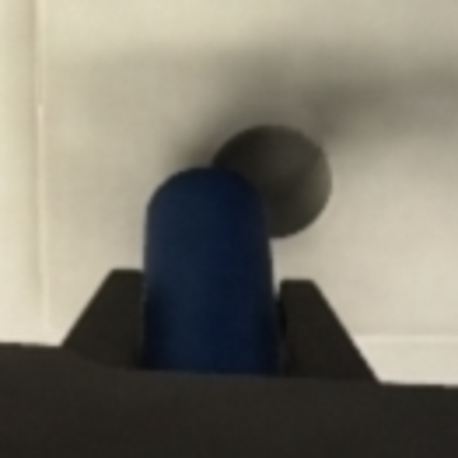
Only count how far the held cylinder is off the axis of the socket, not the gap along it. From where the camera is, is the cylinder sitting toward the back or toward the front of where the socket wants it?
back
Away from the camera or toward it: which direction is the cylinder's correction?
Toward the camera.
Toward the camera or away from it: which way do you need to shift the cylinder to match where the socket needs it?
Toward
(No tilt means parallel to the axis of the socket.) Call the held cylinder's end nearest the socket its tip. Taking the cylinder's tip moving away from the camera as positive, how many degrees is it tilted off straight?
-6°
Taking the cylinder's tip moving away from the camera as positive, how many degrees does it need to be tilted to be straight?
6°
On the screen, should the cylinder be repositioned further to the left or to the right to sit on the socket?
It should be repositioned further to the right.
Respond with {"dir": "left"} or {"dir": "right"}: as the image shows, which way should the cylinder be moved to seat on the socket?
{"dir": "right"}
